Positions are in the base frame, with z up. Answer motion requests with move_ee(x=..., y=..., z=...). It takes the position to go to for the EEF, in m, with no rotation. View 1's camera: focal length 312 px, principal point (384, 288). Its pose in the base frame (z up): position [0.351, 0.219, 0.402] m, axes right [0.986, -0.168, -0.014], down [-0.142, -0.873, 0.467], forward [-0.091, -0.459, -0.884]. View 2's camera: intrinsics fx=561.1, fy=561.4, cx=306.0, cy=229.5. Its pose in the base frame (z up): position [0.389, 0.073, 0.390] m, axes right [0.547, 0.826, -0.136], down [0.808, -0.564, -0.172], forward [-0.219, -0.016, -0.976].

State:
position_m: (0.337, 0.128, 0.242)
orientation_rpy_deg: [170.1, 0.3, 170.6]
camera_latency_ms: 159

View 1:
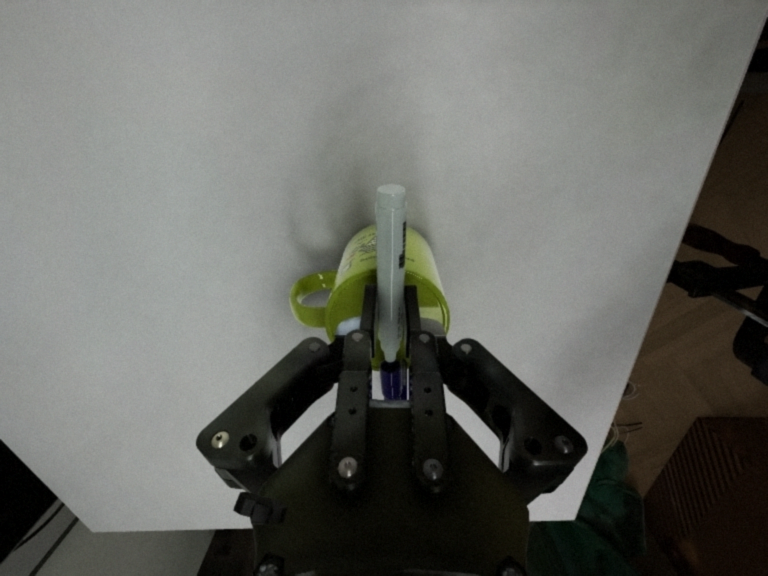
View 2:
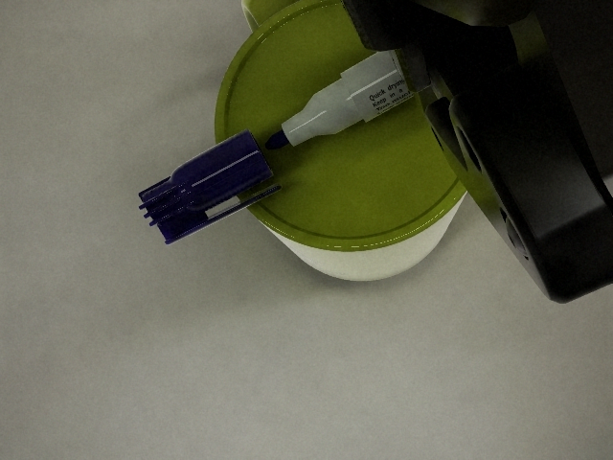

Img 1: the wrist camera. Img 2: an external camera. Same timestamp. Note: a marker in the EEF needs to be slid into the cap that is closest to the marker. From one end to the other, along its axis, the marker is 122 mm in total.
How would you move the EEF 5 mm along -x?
move_ee(x=0.332, y=0.128, z=0.242)
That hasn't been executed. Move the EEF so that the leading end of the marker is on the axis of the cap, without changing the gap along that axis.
move_ee(x=0.337, y=0.128, z=0.240)
